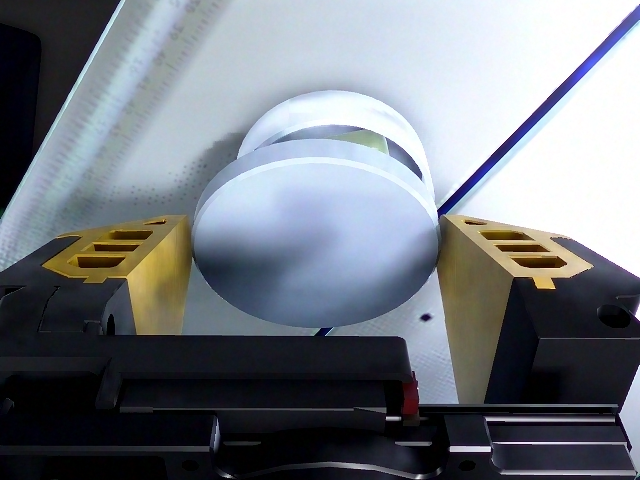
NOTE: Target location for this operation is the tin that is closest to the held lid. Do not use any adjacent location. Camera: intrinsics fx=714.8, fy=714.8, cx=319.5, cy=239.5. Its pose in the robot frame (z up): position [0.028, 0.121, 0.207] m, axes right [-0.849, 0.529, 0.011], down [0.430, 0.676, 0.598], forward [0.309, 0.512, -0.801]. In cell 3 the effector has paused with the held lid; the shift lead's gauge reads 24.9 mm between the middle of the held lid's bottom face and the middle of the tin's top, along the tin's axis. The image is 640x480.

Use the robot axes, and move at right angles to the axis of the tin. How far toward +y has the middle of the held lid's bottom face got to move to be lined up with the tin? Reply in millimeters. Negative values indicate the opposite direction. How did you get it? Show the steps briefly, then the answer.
Move to the right ≈ 5.1 mm, along [-0.86, 0.51, 0.00]
Move away from the viewer ≈ 9.2 mm, along [0.51, 0.86, 0.00]
y: 5.1 × 0.51 + 9.2 × 0.86 = 10.5 mm
Final answer: +10.5
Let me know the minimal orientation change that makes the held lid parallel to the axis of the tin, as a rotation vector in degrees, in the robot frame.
[8, -6, 0]
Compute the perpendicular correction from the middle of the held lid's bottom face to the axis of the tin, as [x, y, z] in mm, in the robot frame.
[0.2, 10.5, 0.0]
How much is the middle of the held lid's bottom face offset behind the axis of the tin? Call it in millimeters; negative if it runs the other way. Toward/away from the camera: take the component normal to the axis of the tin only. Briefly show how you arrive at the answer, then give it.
Leading end at x=316, y=234, tin at x=332, y=210
Gap along the axis ≈ 24.9 mm
Pushed straight on, it lands at x=315, y=187
Its miss has a component of 24.5 px toward the viewer
Scale that way ≈ 2.67 px/mm
Offset = 24.5 / 2.67 = 9.2 mm
Final answer: -9.2
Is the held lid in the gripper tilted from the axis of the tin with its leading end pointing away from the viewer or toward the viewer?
toward
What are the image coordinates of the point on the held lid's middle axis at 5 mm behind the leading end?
x=316, y=247
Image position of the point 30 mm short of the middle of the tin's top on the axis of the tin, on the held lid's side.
x=335, y=270
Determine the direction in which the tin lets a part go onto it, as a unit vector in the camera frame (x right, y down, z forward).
[-0.01, -0.60, 0.80]
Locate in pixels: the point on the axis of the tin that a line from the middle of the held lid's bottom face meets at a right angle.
x=334, y=259
